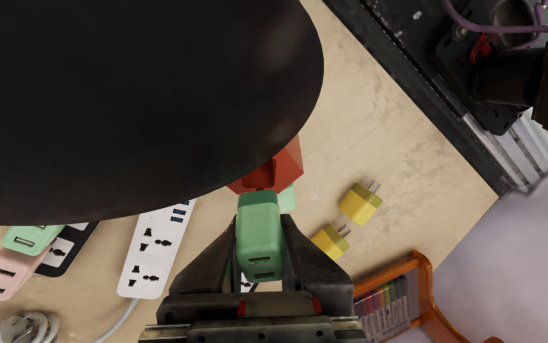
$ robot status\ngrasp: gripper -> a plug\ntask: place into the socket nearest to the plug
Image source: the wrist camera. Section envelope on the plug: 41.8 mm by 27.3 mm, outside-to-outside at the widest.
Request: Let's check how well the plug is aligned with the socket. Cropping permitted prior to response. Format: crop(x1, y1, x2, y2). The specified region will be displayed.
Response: crop(190, 110, 400, 320)
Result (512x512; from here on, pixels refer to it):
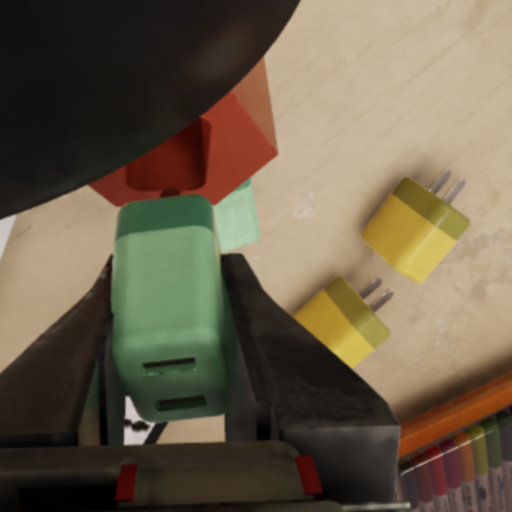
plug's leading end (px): (173, 203)
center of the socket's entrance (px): (166, 157)
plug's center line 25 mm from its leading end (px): (174, 265)
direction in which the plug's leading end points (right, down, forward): [-0.04, -0.65, 0.76]
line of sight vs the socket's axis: 55°
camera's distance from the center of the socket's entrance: 19.9 cm
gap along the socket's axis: 15.5 mm
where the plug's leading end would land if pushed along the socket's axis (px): (172, 163)

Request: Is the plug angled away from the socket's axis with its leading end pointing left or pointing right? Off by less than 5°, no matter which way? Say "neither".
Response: neither

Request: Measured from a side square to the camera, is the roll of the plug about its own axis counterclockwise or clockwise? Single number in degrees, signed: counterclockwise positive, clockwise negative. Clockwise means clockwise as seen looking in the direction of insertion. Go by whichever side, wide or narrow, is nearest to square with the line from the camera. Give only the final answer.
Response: 10

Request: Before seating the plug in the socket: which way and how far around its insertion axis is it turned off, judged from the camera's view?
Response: counterclockwise 11°

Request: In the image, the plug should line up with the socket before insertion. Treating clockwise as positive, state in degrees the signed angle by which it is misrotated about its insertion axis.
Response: -11°

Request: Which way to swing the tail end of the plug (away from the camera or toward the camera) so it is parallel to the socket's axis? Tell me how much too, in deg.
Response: away, 14°

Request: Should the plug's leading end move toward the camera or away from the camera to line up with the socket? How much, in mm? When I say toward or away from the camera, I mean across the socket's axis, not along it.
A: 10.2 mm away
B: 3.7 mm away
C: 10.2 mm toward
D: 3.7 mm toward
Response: D

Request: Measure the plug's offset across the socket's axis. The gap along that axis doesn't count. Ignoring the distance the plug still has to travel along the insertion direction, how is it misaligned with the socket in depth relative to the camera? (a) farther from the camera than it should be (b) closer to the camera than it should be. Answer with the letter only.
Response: a

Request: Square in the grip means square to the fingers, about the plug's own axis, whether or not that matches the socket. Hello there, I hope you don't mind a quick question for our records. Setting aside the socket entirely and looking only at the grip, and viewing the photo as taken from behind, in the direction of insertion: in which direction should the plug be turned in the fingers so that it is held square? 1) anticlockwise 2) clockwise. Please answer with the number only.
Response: 2

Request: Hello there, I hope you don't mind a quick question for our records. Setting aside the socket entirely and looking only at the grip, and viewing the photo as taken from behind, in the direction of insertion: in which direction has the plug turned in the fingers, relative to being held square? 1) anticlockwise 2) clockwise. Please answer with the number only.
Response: 1
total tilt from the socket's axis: 14°
